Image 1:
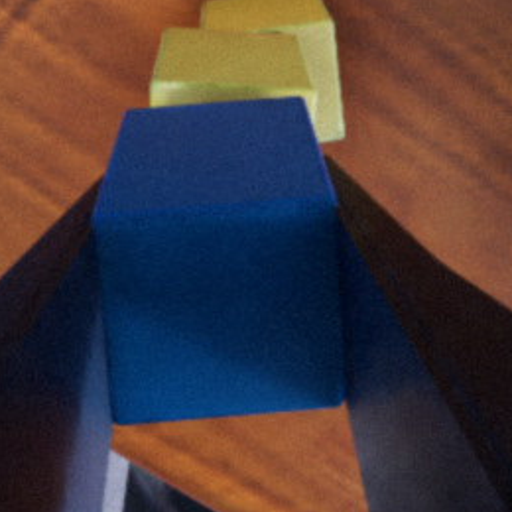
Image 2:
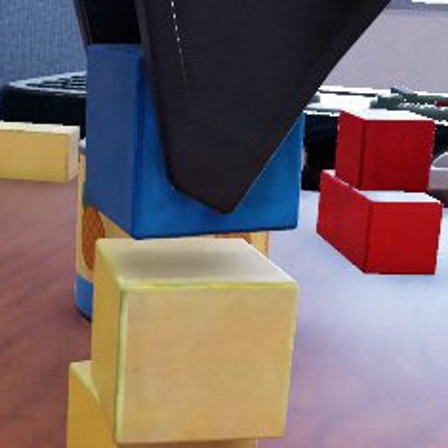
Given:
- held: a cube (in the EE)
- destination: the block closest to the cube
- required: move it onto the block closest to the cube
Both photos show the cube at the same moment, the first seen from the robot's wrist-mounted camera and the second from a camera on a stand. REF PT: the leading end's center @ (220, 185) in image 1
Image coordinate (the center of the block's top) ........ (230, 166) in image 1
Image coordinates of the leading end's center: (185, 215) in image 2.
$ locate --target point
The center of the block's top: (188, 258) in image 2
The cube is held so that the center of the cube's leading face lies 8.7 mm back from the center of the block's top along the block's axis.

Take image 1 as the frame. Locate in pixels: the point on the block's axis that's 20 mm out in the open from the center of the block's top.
(233, 239)
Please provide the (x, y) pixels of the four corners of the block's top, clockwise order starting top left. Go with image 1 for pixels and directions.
(149, 82), (318, 86), (306, 244), (146, 242)
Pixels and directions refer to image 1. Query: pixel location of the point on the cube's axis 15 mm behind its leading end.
(221, 243)
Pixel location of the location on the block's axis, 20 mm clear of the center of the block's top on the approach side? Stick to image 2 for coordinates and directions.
(195, 150)
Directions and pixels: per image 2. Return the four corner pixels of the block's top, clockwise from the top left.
(90, 237), (242, 235), (302, 283), (122, 286)
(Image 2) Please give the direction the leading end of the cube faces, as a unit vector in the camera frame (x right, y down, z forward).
[-0.01, 0.98, 0.21]
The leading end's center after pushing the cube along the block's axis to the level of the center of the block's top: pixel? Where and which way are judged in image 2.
(182, 261)
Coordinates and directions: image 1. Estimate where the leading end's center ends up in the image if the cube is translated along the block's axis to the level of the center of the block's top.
(220, 157)
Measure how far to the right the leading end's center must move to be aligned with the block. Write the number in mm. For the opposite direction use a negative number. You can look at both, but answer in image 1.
1.8
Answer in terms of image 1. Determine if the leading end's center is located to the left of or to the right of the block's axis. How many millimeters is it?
1.8 mm left
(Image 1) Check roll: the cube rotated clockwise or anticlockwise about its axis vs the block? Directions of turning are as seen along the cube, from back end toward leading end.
Anticlockwise
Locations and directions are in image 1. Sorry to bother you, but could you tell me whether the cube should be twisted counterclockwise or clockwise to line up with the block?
Clockwise
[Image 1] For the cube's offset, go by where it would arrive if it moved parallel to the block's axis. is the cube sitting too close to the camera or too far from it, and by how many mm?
too close to the camera, 1.8 mm
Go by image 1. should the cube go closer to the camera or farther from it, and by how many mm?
farther from the camera, 1.8 mm
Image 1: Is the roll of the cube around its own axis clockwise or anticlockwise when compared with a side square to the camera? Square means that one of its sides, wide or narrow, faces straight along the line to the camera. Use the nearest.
Anticlockwise
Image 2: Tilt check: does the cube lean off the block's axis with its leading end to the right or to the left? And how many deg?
1 degree right
